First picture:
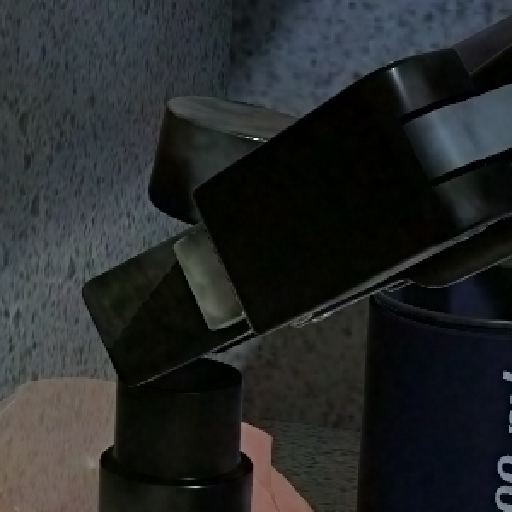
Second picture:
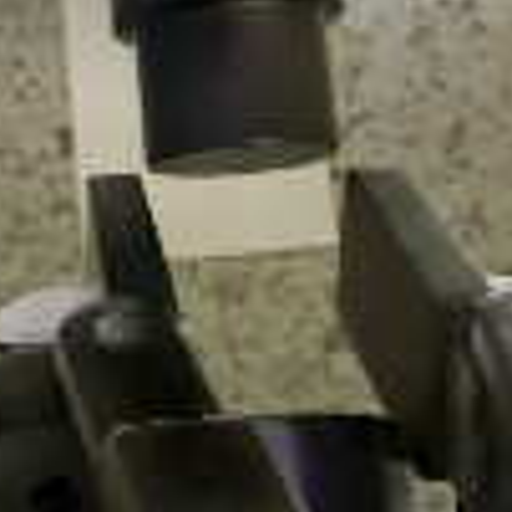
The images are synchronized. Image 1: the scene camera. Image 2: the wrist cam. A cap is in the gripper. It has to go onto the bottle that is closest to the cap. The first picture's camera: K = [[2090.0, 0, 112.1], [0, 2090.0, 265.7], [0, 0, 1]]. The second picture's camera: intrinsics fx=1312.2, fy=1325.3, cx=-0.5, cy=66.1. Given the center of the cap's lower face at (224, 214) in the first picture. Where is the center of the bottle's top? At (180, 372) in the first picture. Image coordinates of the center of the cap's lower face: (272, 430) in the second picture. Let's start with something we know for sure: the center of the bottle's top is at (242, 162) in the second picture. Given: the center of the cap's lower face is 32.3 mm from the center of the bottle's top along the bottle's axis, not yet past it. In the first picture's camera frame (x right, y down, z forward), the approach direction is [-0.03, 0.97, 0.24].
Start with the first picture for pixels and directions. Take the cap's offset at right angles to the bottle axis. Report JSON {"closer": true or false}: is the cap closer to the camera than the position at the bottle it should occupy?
{"closer": true}
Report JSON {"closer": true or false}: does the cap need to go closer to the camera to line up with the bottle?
{"closer": false}
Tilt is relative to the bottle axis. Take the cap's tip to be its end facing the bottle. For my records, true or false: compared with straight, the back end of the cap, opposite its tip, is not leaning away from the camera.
True
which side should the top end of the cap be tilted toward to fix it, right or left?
left
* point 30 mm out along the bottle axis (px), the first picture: (186, 221)
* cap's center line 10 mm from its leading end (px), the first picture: (235, 164)
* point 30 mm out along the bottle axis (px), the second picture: (269, 408)
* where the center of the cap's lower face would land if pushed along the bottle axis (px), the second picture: (242, 152)
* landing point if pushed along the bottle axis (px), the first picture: (216, 377)
